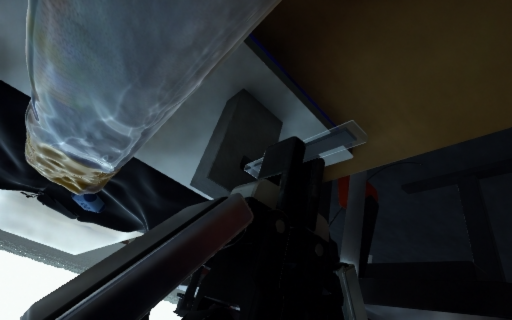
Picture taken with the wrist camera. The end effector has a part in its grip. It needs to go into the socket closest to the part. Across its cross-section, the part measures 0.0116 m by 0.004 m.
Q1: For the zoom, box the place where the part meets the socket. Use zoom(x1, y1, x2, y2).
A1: zoom(190, 140, 290, 240)
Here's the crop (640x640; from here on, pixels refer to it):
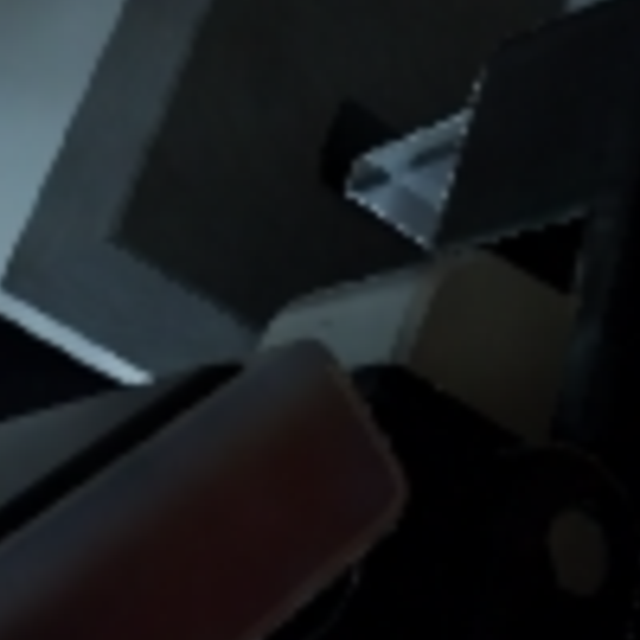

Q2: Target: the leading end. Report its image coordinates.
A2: (393, 206)

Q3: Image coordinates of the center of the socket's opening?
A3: (397, 182)

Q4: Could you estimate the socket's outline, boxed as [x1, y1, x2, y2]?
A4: [313, 92, 474, 272]

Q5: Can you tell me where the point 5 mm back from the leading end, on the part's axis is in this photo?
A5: (428, 193)

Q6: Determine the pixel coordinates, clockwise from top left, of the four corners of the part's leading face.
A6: (351, 156), (443, 219), (433, 255), (340, 193)

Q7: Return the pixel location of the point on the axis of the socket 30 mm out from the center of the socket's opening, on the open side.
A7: (636, 87)

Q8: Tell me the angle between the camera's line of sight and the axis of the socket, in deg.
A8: 44

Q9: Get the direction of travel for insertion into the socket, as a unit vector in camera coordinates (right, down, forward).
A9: [-0.65, 0.28, 0.70]

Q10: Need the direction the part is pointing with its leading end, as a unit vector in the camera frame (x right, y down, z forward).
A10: [-0.65, 0.27, 0.71]

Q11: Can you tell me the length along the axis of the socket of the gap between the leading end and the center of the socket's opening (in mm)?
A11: 0.8

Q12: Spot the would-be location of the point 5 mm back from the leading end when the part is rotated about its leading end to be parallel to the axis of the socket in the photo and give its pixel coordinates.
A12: (428, 193)

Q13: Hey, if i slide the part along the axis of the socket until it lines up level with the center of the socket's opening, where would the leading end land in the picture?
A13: (387, 209)

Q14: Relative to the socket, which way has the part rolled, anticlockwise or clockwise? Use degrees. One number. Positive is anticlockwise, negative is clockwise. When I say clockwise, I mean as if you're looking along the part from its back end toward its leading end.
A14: 1

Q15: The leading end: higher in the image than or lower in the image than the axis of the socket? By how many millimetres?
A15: 1.9 mm lower

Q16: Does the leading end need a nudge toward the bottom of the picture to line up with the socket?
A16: no
